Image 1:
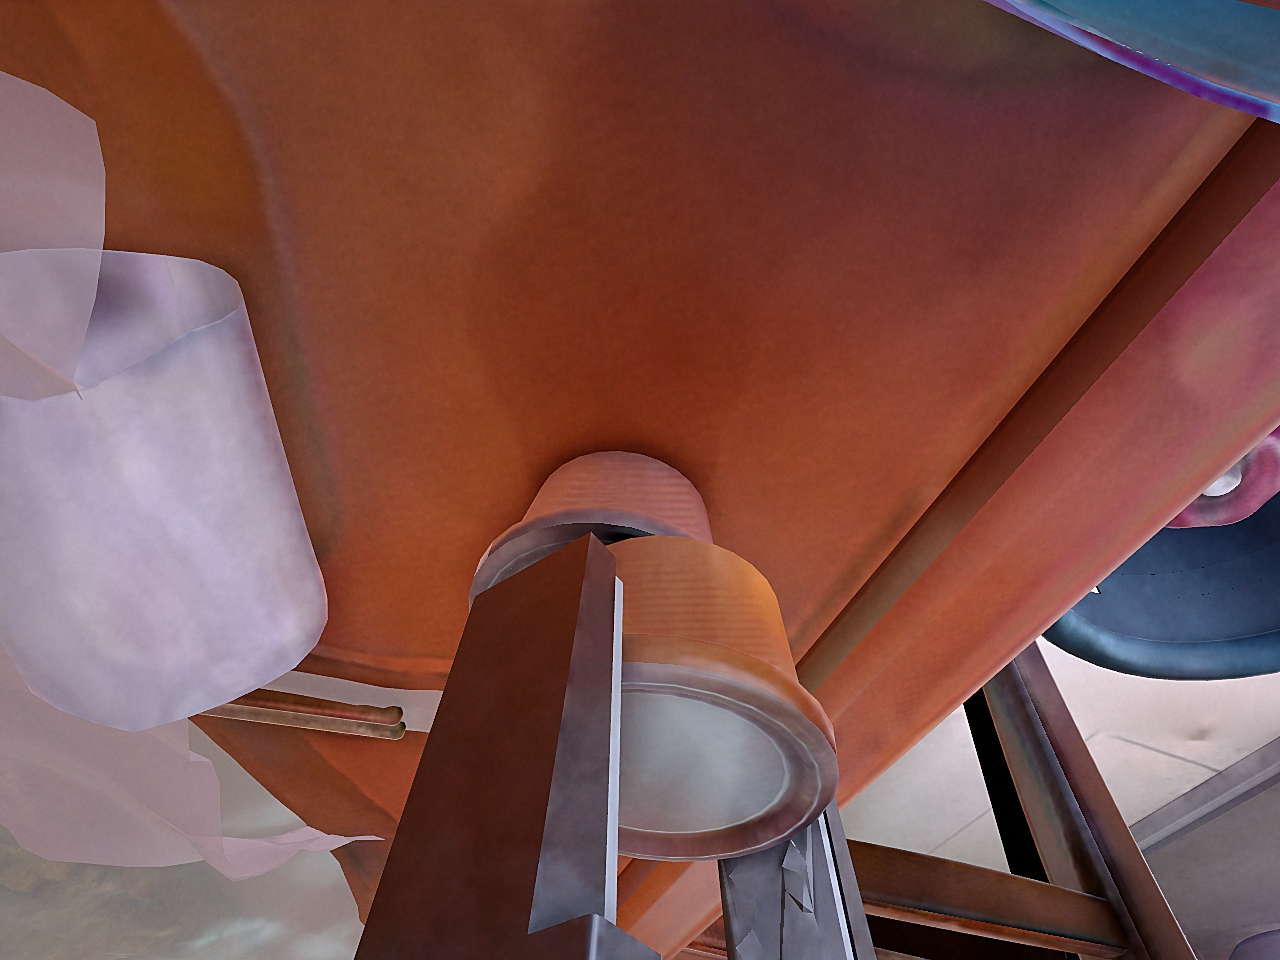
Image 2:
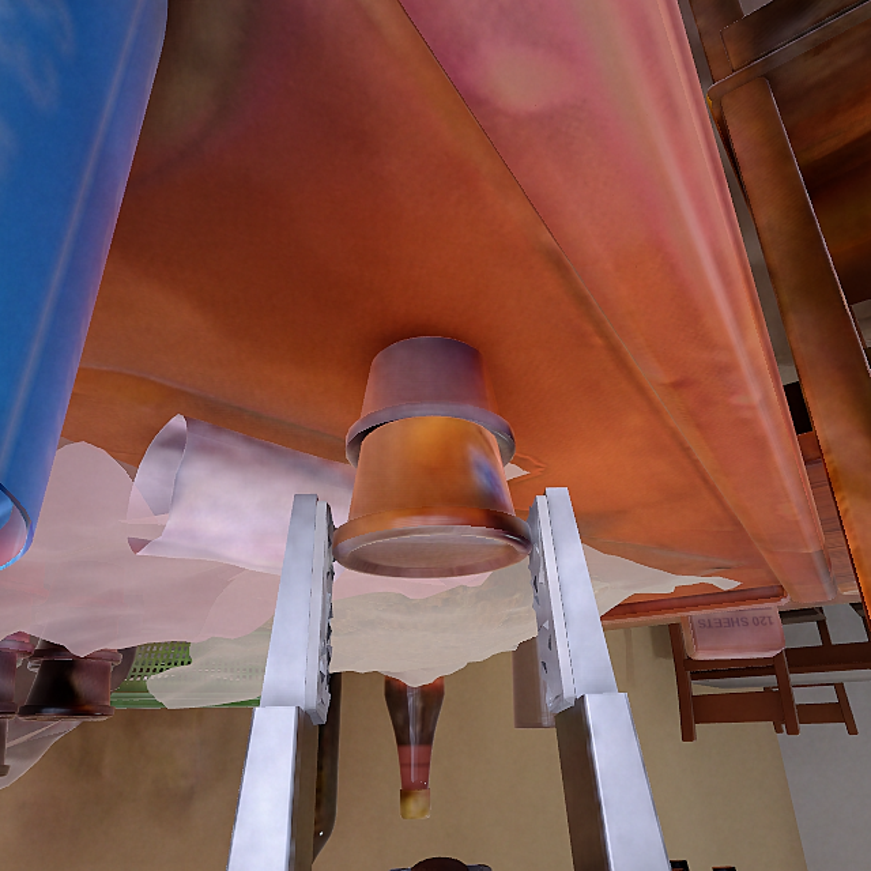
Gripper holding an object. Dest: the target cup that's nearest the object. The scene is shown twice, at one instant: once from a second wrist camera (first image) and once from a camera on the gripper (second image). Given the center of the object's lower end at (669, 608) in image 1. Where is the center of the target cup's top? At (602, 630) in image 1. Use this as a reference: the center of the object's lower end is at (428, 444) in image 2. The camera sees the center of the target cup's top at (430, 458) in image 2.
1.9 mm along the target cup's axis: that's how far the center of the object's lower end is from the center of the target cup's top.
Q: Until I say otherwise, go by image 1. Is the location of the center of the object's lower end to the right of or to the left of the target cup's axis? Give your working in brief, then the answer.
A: Leading end at (669, 608), target cup at (602, 630)
Gap along the axis ≈ 1.9 mm
Pushed straight on, it lands at (670, 598)
Its miss has a component of 62.7 px right
Scale that way ≈ 6.88 px/mm
Offset = 62.7 / 6.88 = 9.1 mm
Answer: Right
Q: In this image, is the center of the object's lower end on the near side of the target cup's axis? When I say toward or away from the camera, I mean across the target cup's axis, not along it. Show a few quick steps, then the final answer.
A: Image 1: leading end at (669, 608), target cup at (602, 630)
Image 2: leading end at (428, 444), target cup at (430, 458)
Let g be the gap along the axis, d the offset away from image 1's camera, and s the offset to the right in image 1
s ≈ 9.1 mm
In image 1 it looks -4.4 mm out along the axis: 0.77 g + 0.64 d - 0.03 s = -4.4
In image 2 it looks -0.4 mm across the axis (right is positive): 0.74 d + 0.67 s = -0.4
Solving: g = 1.9 mm, d = -8.8 mm
Answer: Yes
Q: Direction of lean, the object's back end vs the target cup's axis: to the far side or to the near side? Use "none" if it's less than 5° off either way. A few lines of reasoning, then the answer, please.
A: If it were straight, the object would be seen about 48° from end-on
It's seen about 49° from end-on
Its back end leans 49 - 48 = 1° to the far side, so its leading end points to the near side
Answer: none
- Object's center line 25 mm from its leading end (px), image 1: (655, 775)
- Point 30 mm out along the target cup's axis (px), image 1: (570, 826)
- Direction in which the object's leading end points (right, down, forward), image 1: [0.10, -0.63, 0.77]
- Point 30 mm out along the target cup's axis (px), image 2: (433, 582)
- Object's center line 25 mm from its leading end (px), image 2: (432, 554)
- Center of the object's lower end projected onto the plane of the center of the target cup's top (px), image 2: (428, 436)
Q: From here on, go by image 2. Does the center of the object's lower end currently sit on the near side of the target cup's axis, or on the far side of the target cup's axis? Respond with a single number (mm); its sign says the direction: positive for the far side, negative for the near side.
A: -12.6
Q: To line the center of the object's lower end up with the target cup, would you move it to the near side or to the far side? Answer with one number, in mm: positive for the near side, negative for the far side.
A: -12.6
